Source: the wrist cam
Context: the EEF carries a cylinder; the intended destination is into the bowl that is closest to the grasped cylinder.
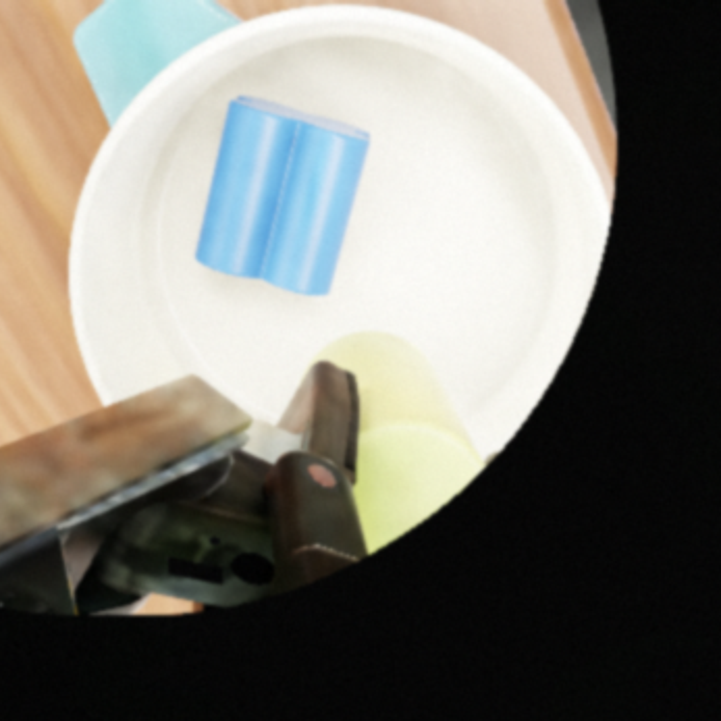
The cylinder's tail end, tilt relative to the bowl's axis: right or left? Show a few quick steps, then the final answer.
Leading end at [369, 400]
50 mm back along its center line: [397, 491]
If it were straight, that would be at [368, 492]
The difference has a component of 28.5 px right
At about 6.01 px/mm, that's 28.5 / 6.01 = 4.7 mm
Its tail end leans asin(4.7 / 50) = 5° that way, so its leading end points left
Answer: Right
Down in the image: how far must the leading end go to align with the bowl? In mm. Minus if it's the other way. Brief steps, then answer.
Leading end at [369, 400], bowl at [345, 299]
Gap along the axis ≈ 29.4 mm
Pushed straight in, it lands at [369, 361]
Its miss has a component of 61.2 px down in the image
Scale that way ≈ 4.25 px/mm
Offset = 61.2 / 4.25 = 14.4 mm
Answer: -14.4
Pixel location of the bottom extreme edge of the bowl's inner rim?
[348, 539]
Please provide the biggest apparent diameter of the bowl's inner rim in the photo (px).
528 px
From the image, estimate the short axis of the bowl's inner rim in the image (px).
516 px
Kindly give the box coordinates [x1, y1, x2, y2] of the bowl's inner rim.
[80, 20, 607, 538]
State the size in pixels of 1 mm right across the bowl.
4.4
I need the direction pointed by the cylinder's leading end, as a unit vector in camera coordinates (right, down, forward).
[-0.11, -0.34, 0.93]
